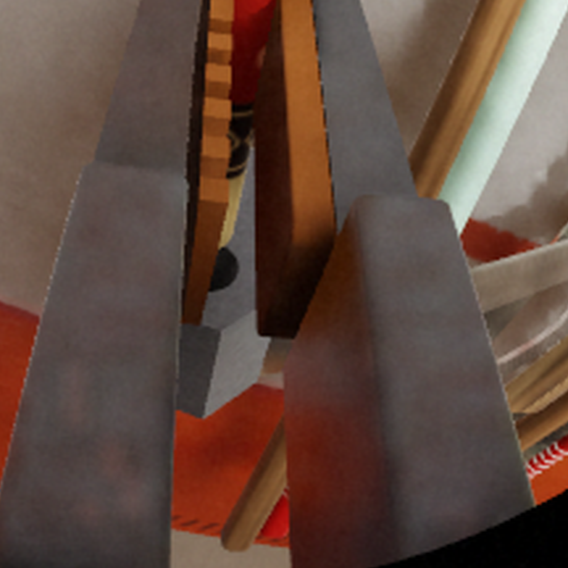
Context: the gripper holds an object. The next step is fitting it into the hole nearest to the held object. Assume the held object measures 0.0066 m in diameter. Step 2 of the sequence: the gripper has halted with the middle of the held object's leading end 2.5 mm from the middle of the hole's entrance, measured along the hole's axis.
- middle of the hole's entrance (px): x=204, y=265
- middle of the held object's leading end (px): x=204, y=234
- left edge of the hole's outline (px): x=171, y=259
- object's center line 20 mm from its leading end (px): x=228, y=108
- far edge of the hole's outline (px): x=209, y=240
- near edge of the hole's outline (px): x=200, y=291
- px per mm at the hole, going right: 8.1
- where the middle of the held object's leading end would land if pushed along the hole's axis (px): x=202, y=247
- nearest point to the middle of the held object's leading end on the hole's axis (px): x=207, y=252

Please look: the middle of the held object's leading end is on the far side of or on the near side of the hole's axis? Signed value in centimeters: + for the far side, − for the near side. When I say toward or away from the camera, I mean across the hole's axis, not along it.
0.28

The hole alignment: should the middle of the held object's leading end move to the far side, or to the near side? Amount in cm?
0.28 cm to the near side

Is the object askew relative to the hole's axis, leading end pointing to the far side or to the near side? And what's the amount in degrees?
1 degree to the near side
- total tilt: 1 degree
